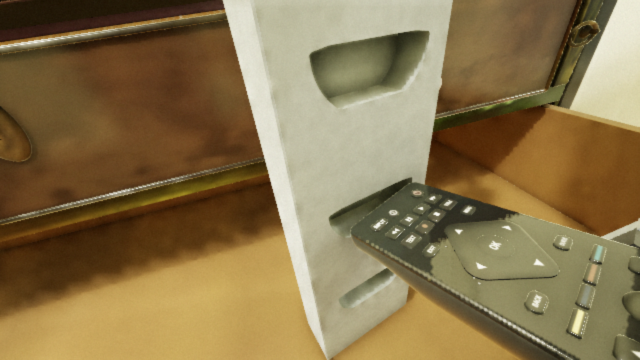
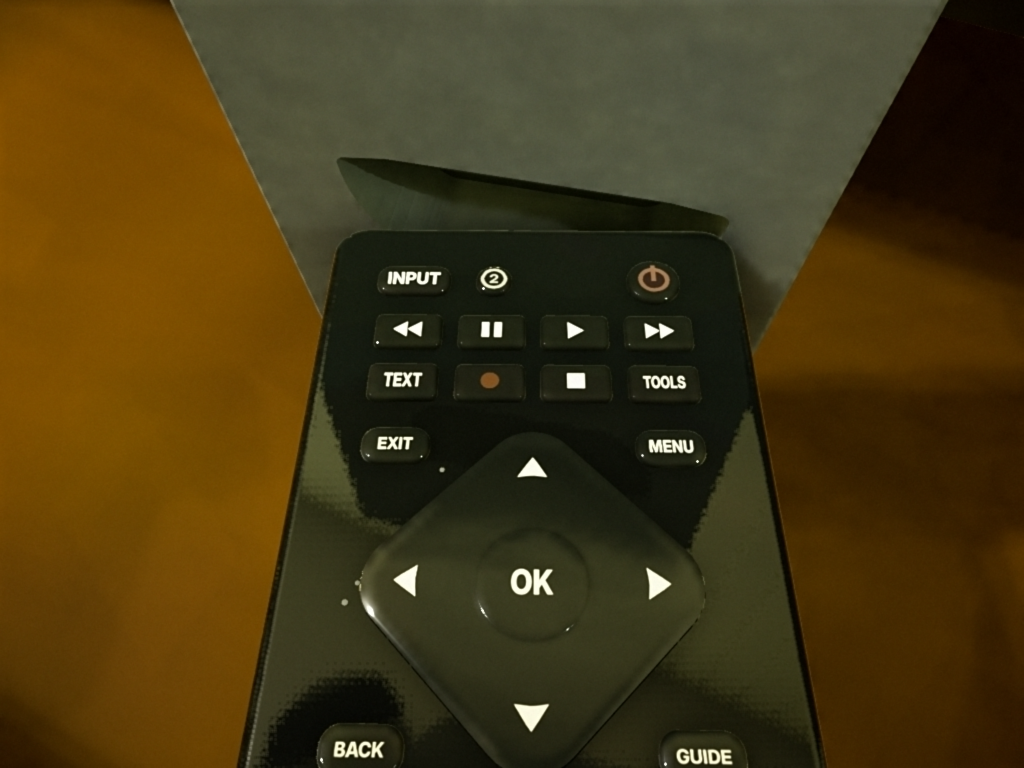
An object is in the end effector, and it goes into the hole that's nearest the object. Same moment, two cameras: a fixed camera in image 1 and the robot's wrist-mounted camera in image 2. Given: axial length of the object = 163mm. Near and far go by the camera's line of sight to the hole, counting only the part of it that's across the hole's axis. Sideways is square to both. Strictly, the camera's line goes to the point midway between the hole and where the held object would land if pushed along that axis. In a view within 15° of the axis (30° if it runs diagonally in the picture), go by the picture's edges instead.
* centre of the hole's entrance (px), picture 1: [373, 209]
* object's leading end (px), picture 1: [383, 216]
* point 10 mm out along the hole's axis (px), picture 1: [386, 219]
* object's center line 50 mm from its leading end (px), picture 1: [488, 264]
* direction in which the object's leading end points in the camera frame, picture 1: [-0.64, -0.27, 0.72]
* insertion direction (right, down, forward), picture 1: [-0.49, -0.43, 0.75]
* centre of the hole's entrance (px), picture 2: [527, 231]
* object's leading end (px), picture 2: [532, 272]
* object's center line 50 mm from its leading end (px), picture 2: [531, 604]
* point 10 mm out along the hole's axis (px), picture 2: [513, 286]
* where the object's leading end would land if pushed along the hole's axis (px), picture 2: [540, 243]
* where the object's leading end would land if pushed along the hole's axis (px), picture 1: [376, 211]

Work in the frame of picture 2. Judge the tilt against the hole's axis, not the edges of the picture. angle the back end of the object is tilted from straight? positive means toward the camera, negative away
+8°

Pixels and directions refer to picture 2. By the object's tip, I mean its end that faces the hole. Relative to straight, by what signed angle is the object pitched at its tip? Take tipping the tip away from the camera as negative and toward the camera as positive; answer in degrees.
-8°

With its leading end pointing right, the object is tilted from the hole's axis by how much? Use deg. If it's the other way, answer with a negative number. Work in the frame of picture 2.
-10

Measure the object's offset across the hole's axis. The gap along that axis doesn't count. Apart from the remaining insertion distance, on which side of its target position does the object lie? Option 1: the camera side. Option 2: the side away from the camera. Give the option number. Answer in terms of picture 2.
2

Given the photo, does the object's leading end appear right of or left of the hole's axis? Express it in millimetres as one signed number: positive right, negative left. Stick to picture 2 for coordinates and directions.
2.4

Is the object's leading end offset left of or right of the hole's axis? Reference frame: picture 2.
right
